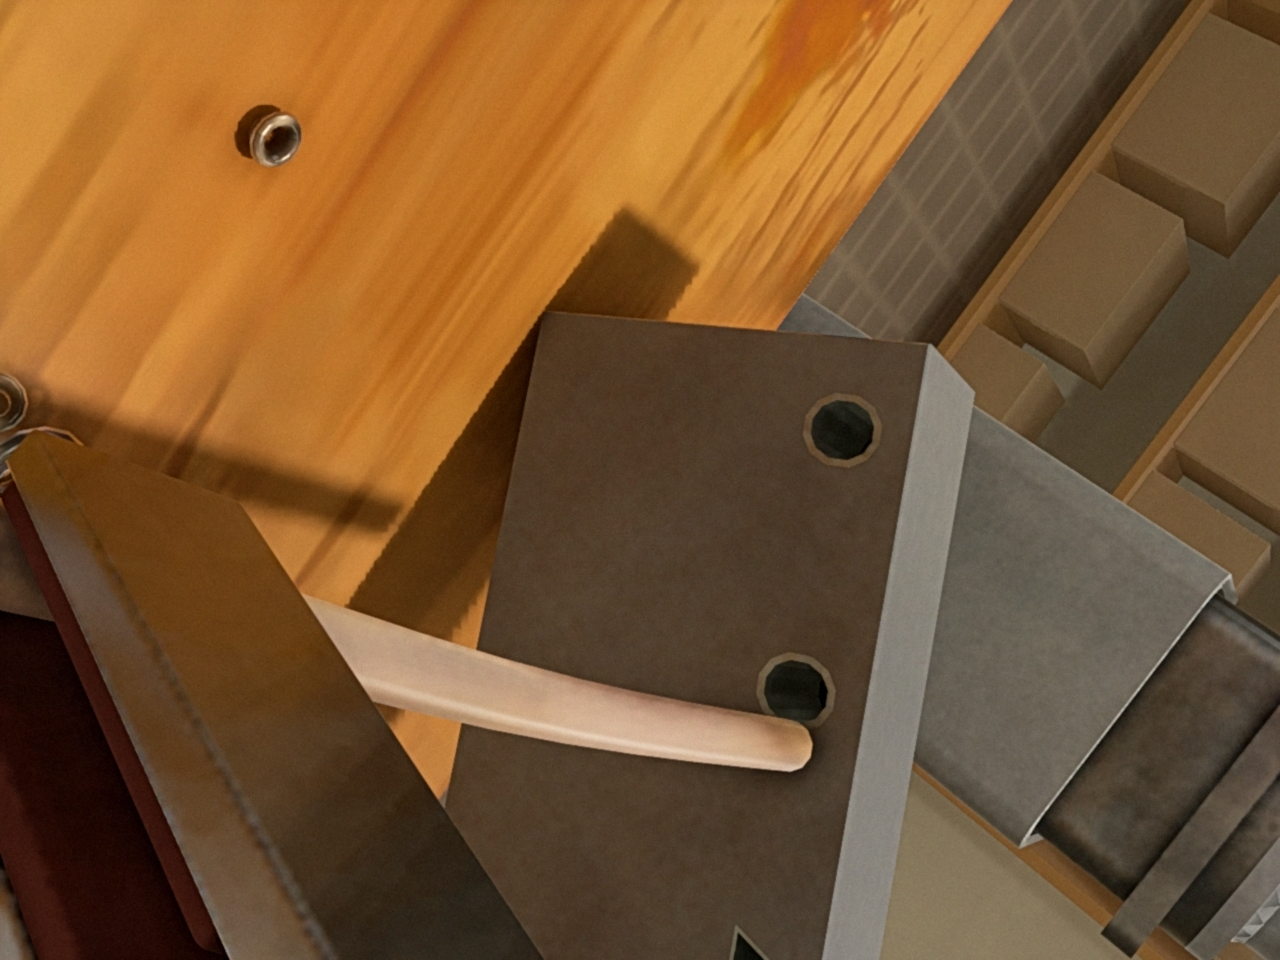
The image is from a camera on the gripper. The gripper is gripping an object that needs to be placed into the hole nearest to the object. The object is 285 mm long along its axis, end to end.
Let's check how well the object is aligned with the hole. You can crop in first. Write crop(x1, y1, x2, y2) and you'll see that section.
crop(640, 580, 970, 910)
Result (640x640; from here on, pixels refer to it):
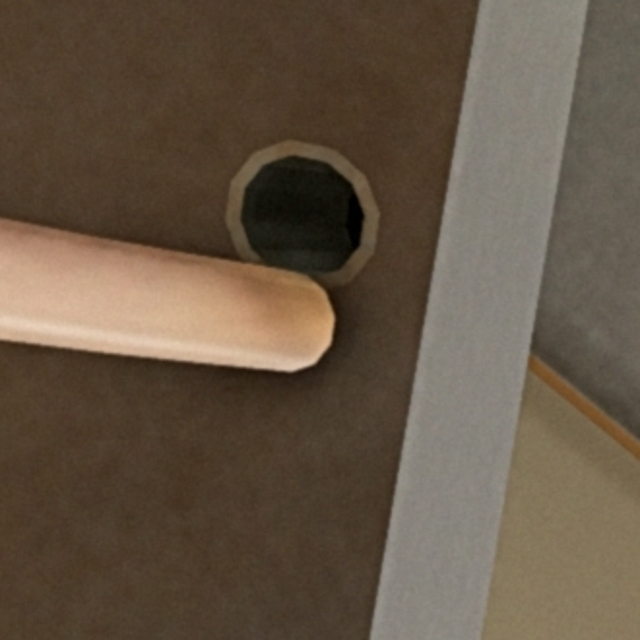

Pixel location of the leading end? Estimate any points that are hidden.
(289, 320)

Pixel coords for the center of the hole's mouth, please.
(301, 216)

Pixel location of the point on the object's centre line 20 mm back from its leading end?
(190, 307)

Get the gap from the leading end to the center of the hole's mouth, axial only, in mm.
3.9

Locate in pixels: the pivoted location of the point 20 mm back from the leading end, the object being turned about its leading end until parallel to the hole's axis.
(210, 323)

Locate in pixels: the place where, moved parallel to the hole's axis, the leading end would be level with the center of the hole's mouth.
(303, 320)

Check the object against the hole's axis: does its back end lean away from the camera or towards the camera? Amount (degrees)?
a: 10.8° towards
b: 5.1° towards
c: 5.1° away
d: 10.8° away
c

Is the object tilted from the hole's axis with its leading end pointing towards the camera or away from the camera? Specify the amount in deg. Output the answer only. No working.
5.1° towards

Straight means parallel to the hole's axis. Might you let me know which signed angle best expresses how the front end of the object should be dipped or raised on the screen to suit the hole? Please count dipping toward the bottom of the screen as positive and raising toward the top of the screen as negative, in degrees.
-3.3°

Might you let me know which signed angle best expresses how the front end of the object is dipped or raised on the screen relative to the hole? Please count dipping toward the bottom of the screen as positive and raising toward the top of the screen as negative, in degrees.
+3.3°

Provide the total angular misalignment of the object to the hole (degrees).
6.1
